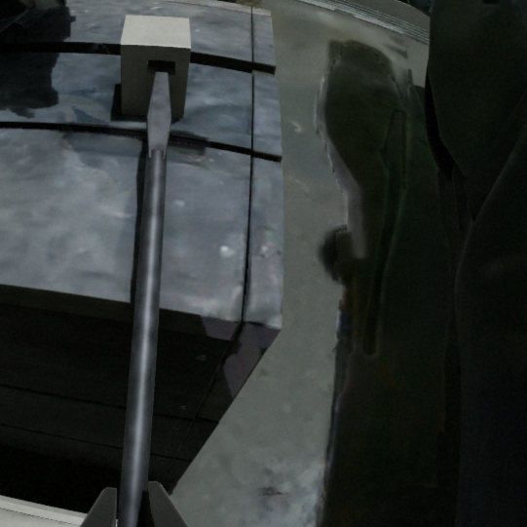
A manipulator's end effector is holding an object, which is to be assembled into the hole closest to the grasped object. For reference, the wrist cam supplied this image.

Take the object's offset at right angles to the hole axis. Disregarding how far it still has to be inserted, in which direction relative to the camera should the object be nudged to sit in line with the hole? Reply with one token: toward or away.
away

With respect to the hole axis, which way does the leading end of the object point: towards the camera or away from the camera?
Towards

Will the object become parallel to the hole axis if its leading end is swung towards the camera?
No

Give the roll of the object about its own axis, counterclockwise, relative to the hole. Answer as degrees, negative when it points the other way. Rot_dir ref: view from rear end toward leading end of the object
-1

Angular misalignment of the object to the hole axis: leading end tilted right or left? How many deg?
0°

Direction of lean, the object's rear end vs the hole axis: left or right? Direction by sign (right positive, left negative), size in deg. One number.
0
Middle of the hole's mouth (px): [161, 67]
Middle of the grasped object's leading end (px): [161, 72]
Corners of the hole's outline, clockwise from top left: [147, 59], [176, 61], [175, 75], [146, 73]
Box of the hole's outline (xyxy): [146, 59, 176, 75]

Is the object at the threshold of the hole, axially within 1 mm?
No
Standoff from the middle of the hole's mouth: 8 mm
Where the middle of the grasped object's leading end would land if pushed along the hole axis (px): [162, 63]
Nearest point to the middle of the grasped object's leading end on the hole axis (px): [161, 76]
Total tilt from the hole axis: 7°
